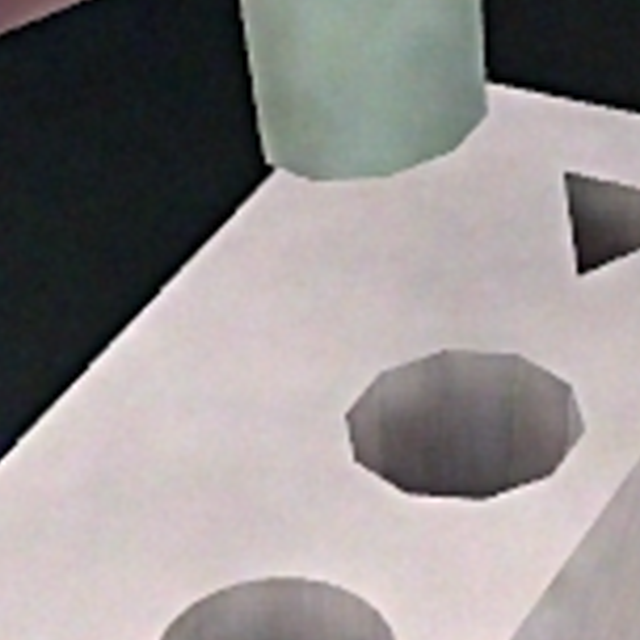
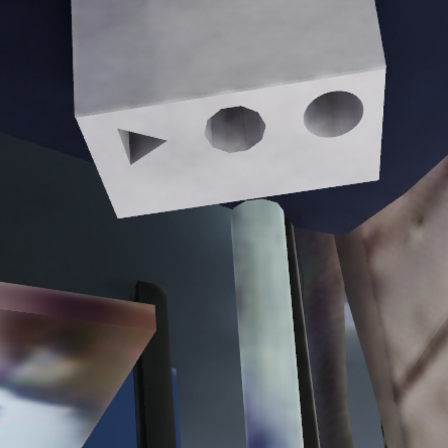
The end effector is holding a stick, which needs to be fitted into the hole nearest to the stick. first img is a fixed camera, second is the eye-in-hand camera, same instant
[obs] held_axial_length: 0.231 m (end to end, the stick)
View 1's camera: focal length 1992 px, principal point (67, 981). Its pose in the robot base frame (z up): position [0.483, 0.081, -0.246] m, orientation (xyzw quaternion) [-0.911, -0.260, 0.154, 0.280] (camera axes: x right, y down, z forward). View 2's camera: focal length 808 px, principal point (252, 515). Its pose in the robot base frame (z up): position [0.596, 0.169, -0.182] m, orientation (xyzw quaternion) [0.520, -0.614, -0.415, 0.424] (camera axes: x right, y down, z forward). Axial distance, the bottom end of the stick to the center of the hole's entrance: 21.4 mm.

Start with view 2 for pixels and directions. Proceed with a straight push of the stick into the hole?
No. Swing the stick's back end 6.5 degrees nearer to the camera, pivoting on its leading end. Shift the stick 3.1 mm to the left and 4.6 mm nearer to the camera. Then slide it straight in.
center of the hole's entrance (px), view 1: (463, 422)
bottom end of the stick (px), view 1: (371, 122)
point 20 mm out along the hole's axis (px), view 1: (470, 135)
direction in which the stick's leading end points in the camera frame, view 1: [0.21, 0.65, 0.73]
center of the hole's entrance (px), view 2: (235, 130)
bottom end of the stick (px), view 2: (256, 214)
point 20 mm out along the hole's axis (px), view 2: (242, 198)
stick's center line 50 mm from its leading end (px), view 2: (272, 410)
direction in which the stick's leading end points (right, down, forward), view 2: [-0.07, -0.98, 0.18]
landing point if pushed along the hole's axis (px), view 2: (249, 142)
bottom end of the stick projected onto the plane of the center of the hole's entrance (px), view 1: (376, 430)
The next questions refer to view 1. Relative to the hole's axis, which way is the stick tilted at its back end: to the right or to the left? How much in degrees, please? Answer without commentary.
left, 4.9 degrees
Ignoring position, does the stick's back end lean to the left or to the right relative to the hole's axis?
left
